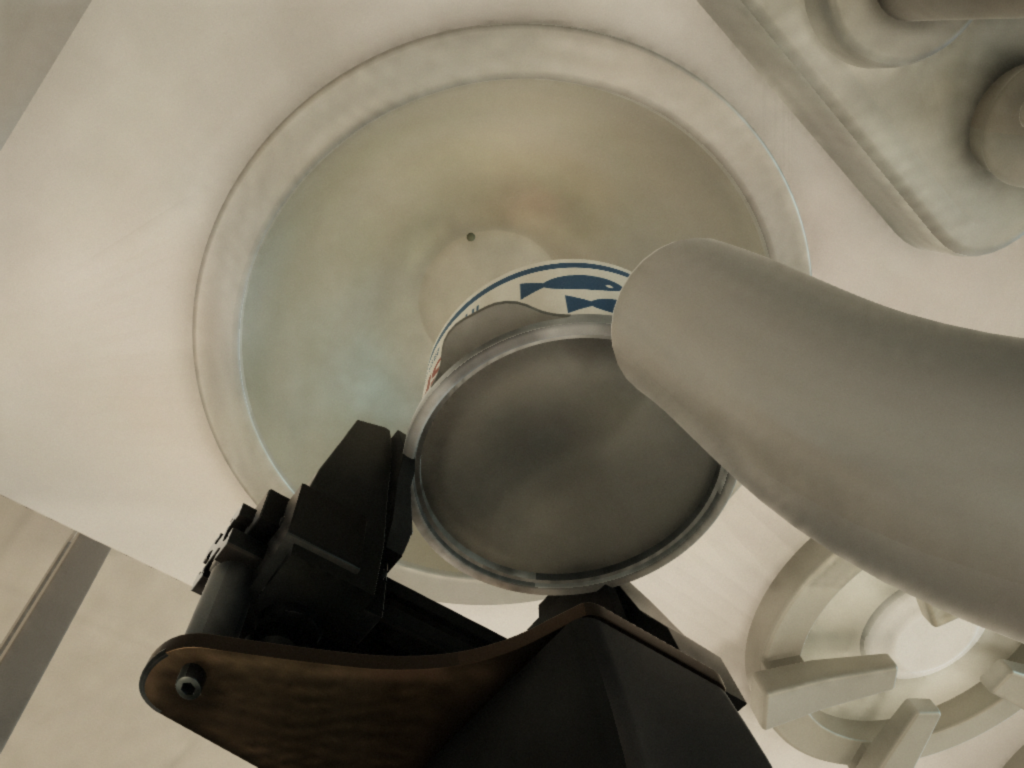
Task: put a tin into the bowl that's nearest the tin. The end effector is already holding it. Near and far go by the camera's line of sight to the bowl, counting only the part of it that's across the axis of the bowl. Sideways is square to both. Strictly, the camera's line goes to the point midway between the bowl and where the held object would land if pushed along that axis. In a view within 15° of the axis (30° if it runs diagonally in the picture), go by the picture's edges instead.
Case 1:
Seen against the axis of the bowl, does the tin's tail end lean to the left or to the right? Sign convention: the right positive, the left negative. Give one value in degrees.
-9.6
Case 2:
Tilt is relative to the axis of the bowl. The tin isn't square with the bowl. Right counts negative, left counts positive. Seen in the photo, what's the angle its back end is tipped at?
9.6°
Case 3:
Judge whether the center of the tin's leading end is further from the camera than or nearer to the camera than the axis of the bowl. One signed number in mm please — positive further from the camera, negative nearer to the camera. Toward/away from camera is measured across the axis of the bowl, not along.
-5.1
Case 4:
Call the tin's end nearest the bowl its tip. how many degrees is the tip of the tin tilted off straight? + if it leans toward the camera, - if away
+2.5°
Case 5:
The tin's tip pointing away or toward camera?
toward
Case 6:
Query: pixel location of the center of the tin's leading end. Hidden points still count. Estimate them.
(558, 386)
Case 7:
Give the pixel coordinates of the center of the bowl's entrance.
(521, 368)
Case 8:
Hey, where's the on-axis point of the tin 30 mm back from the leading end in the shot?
(569, 468)
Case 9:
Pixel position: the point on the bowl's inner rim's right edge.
(771, 260)
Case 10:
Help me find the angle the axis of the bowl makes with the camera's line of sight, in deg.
26.4°
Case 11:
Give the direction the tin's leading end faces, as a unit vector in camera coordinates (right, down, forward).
[-0.01, -0.53, 0.85]
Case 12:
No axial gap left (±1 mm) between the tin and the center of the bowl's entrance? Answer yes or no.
no
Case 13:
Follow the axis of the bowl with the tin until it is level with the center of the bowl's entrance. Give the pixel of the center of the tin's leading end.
(538, 342)
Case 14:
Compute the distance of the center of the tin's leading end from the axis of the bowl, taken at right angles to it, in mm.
8.5 mm
